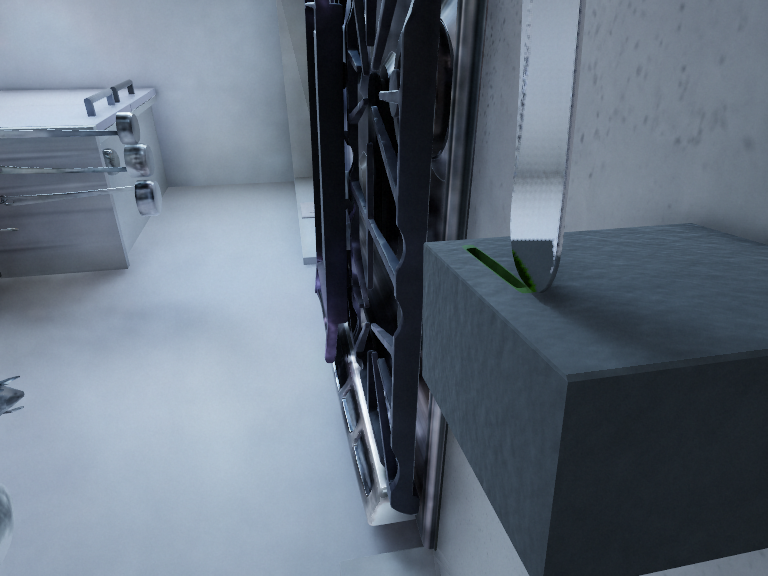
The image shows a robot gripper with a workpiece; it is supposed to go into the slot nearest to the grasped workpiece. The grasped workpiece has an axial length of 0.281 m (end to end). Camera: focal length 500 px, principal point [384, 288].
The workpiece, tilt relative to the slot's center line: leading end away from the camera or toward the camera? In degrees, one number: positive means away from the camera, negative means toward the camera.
1
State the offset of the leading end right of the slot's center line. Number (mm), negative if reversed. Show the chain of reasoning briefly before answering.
Leading end at [528, 285], slot at [493, 265]
Gap along the axis ≈ 0.6 mm
Pushed straight in, it lands at [527, 287]
Its miss has a component of 35.8 px right
Scale that way ≈ 4.74 px/mm
Offset = 35.8 / 4.74 = 7.6 mm
So: 7.6
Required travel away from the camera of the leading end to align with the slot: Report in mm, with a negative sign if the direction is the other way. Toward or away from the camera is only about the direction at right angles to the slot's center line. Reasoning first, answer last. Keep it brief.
Leading end at [528, 285], slot at [493, 265]
Gap along the axis ≈ 0.6 mm
Pushed straight in, it lands at [527, 287]
Its miss has a component of 20.1 px toward the camera
Scale that way ≈ 1.49 px/mm
Offset = 20.1 / 1.49 = 13.5 mm
So: 13.5
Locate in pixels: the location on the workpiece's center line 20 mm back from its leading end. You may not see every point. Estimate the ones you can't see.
[535, 186]
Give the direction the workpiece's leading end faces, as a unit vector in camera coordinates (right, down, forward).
[0.04, 0.93, 0.36]
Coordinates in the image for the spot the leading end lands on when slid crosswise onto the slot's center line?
[493, 262]
